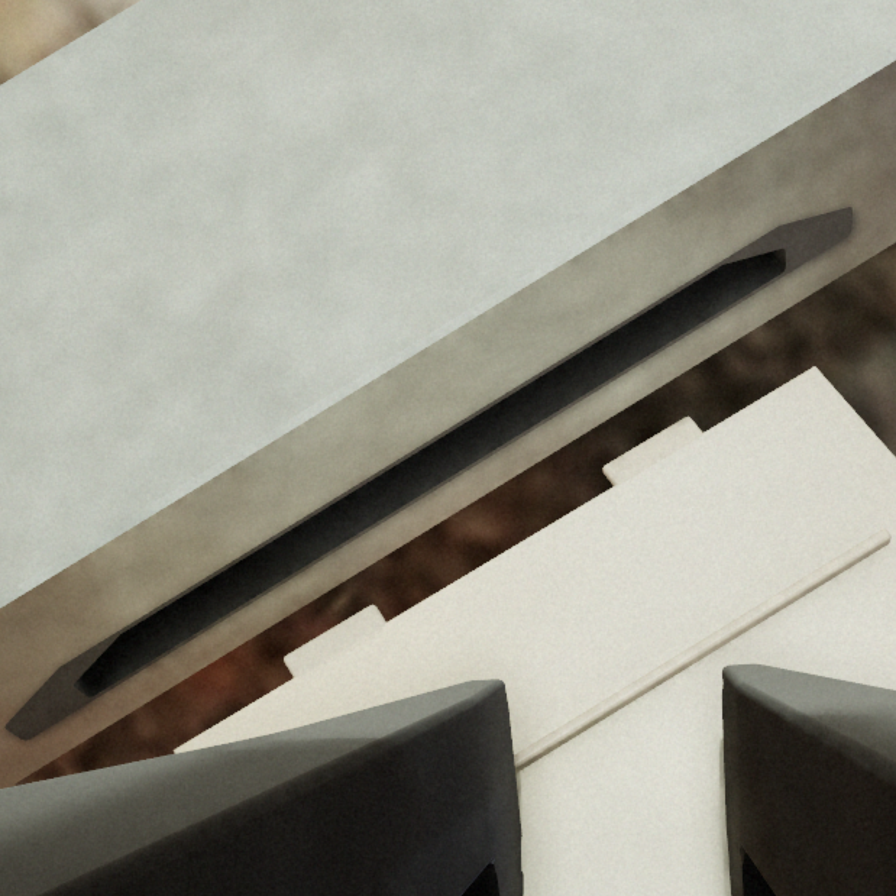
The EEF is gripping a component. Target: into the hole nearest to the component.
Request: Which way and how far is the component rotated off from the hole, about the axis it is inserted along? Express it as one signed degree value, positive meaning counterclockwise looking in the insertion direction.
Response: -4°

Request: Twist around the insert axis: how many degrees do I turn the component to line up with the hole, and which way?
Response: 4°, counterclockwise

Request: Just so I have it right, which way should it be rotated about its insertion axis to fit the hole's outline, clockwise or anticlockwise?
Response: Anticlockwise

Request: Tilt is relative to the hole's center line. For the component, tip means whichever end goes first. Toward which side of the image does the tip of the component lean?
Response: Left

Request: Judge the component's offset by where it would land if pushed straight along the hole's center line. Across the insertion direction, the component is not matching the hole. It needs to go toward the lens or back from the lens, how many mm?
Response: Toward the lens, 9.2 mm.

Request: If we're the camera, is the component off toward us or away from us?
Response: away from us

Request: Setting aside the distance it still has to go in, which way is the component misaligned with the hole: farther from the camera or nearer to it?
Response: Farther

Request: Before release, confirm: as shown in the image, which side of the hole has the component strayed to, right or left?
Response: Right

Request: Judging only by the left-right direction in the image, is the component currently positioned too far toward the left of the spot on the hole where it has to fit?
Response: No

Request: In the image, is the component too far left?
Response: No
